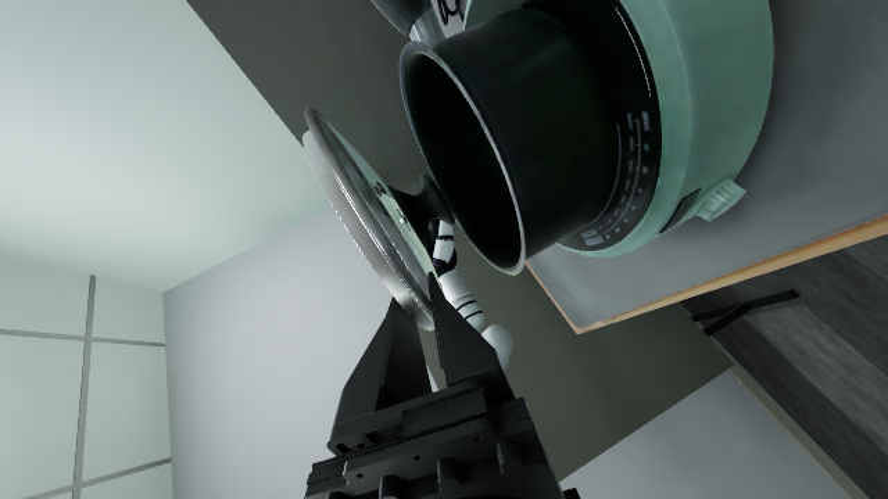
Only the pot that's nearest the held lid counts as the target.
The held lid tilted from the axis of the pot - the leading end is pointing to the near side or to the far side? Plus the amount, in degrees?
2° to the near side

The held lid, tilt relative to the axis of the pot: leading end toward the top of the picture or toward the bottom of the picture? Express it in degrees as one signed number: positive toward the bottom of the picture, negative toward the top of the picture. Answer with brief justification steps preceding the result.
Leading end at (442,197)
50 mm back along its center line: (390,228)
If it were straight, that would be at (388,225)
The difference has a component of 3.5 px toward the bottom of the picture
At about 1.25 px/mm, that's 3.5 / 1.25 = 2.8 mm
Its back end leans asin(2.8 / 50) = 3° that way, so its leading end points toward the top of the picture
Answer: -3
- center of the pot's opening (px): (457,176)
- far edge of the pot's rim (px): (440,187)
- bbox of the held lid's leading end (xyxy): [429, 175, 455, 218]
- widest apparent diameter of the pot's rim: 235 px
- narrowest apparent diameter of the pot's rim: 63 px
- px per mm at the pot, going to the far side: 0.3
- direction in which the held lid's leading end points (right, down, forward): [0.85, -0.52, 0.06]
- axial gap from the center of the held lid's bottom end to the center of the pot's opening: 19.3 mm
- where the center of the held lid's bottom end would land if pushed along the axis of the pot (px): (462,186)
